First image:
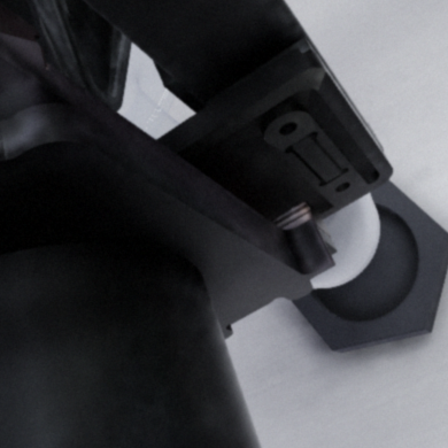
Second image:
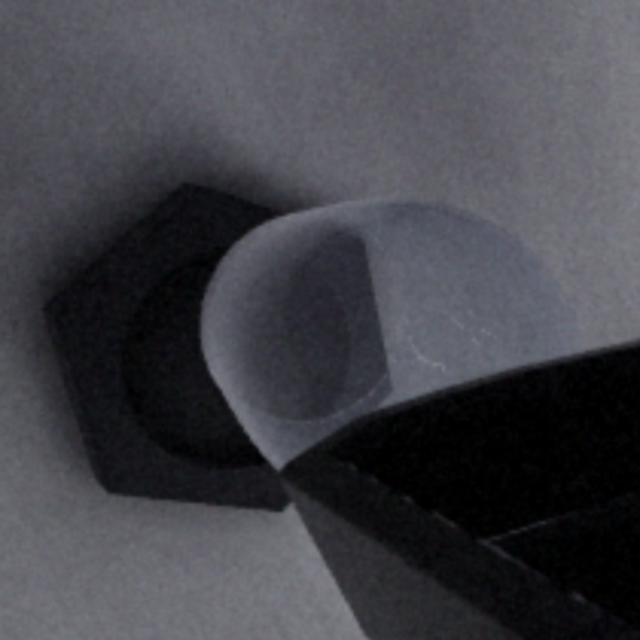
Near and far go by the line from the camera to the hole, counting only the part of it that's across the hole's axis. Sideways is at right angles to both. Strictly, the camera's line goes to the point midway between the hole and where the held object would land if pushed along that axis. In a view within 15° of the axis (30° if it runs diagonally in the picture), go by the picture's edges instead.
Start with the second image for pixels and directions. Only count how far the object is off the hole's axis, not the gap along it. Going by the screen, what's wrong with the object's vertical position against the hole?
It's high
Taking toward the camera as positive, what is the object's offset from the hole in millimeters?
-5 mm
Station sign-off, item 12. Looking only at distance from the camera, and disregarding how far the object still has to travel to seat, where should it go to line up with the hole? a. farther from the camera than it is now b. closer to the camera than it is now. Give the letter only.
b
